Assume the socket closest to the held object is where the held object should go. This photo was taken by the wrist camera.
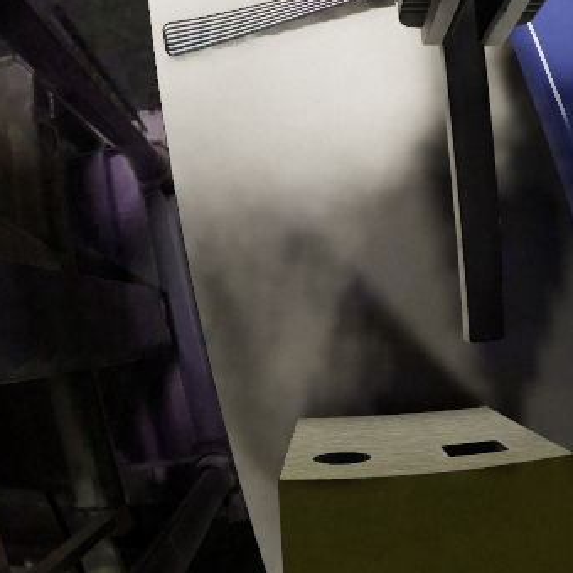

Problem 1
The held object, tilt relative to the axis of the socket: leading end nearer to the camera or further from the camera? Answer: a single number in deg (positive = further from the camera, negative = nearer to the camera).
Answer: 1
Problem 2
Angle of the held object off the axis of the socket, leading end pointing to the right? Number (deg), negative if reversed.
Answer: 0
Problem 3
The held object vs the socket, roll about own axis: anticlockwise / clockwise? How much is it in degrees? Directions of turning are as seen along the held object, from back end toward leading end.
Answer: clockwise, 2 degrees
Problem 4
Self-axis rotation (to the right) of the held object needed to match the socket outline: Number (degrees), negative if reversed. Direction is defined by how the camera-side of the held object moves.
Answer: 2
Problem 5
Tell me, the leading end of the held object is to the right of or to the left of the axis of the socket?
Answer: right
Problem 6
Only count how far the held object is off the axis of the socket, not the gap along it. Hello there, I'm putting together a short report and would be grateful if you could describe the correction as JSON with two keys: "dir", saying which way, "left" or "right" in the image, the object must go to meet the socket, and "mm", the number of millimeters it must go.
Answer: {"dir": "left", "mm": 3.6}
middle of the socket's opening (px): (473, 448)
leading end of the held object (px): (484, 340)
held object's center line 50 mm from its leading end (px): (469, 139)
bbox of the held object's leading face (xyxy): [463, 338, 505, 343]
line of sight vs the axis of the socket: 77 degrees
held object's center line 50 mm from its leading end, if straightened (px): (468, 140)
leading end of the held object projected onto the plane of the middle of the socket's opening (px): (489, 444)
